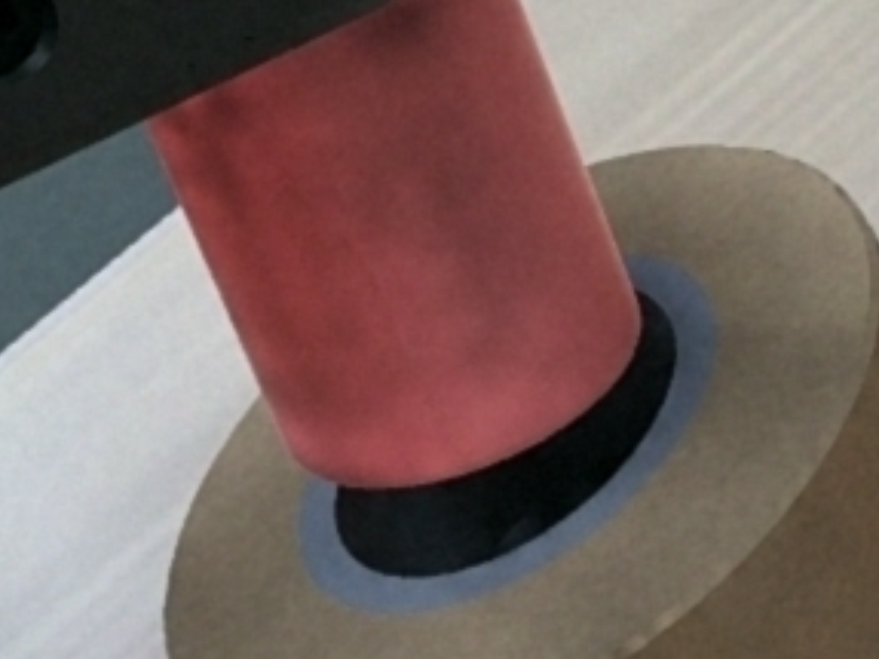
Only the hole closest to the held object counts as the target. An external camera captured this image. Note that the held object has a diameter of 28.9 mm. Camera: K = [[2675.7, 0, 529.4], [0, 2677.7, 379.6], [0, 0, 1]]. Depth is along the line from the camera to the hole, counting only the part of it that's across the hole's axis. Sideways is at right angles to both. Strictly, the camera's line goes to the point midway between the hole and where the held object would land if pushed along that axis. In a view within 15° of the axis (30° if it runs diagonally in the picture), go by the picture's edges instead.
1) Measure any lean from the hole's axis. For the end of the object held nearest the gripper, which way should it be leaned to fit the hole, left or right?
left

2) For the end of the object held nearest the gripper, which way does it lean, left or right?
right

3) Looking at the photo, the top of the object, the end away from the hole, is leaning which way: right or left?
right

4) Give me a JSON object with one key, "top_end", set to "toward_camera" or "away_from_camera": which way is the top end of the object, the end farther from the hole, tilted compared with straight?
{"top_end": "away_from_camera"}

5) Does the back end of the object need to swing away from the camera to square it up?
No
